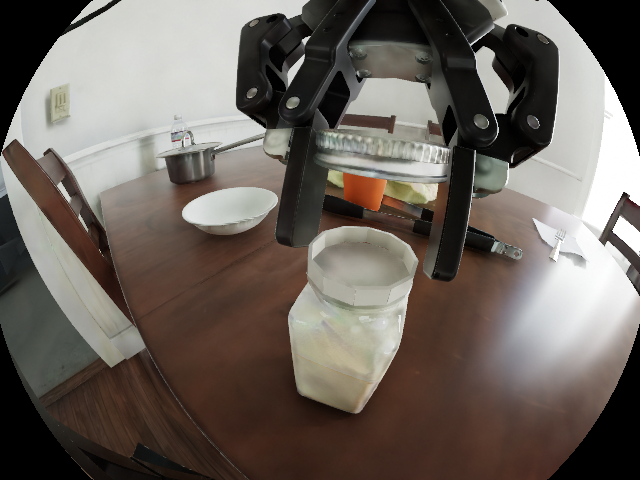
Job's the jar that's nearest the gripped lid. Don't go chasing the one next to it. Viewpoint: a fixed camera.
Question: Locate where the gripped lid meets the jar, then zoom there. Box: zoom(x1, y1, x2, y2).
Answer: zoom(240, 80, 480, 320)
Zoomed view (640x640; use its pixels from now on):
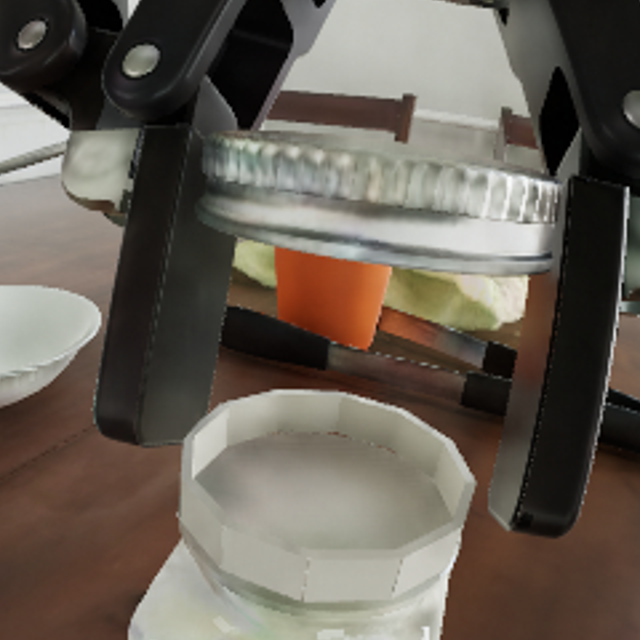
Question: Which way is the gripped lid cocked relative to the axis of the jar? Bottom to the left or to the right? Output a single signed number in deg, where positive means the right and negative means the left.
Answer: -1
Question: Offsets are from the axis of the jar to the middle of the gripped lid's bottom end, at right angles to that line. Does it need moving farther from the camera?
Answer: No.
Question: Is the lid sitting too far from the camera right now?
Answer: Yes
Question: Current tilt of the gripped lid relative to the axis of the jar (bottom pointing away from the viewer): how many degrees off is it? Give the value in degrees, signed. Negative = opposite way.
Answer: -1
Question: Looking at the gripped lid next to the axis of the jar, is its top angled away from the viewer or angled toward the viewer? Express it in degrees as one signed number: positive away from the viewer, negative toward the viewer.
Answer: 1
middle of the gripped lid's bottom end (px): [377, 226]
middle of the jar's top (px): [329, 457]
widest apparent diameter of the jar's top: 297 px
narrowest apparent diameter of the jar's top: 166 px
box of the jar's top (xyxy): [181, 389, 475, 559]
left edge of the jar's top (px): [185, 434]
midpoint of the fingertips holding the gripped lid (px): [327, 495]
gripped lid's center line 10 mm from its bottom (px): [386, 146]
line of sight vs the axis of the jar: 57 degrees
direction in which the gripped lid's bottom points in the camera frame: [-0.04, 0.86, 0.50]
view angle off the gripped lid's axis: 80 degrees
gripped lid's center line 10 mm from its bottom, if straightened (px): [385, 146]
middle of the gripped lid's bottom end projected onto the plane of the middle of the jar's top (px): [350, 424]
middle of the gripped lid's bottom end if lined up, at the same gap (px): [358, 239]
